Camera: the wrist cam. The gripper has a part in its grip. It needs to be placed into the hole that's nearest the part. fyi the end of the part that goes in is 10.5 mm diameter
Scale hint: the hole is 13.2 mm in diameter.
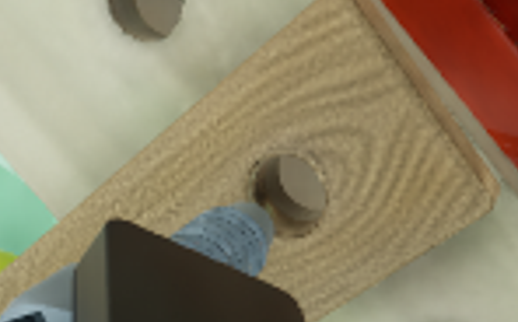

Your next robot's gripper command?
It's lined up and straight, so slide it straight in.
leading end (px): (247, 228)
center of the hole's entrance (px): (284, 197)
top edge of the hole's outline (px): (284, 155)
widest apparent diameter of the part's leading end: 59 px
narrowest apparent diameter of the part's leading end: 53 px
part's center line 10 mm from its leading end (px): (223, 250)
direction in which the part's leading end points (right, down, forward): [0.32, -0.38, 0.87]
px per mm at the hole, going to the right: 6.0
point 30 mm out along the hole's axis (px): (213, 255)
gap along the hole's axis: 17.4 mm
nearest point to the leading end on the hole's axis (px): (246, 228)
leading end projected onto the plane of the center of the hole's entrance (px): (285, 197)
